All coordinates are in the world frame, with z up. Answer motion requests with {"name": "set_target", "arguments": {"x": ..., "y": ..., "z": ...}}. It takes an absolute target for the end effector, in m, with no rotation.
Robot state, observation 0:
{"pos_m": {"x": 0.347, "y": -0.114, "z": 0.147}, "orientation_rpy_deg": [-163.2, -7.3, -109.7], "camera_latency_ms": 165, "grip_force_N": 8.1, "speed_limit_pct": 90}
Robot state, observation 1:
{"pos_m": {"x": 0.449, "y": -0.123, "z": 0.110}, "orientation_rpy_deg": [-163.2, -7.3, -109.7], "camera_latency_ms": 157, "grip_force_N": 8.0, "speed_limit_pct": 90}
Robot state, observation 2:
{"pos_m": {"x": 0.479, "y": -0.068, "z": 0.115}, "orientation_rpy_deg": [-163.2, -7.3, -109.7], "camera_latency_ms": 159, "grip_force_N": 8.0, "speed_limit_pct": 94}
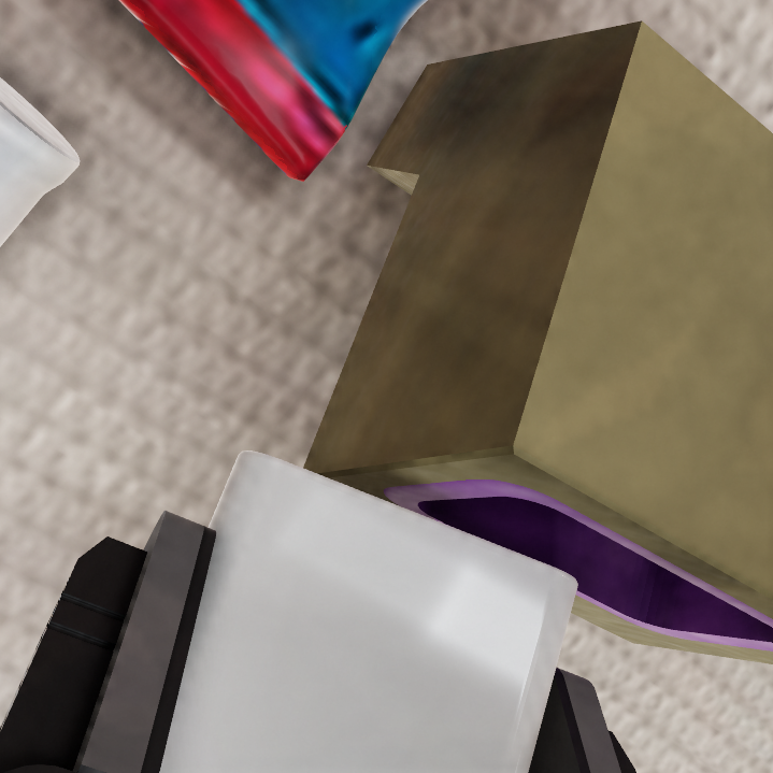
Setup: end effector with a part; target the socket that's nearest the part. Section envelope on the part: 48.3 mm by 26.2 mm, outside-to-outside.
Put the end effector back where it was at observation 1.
{"name": "set_target", "arguments": {"x": 0.449, "y": -0.123, "z": 0.110}}
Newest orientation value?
[-163.2, -7.3, -109.7]
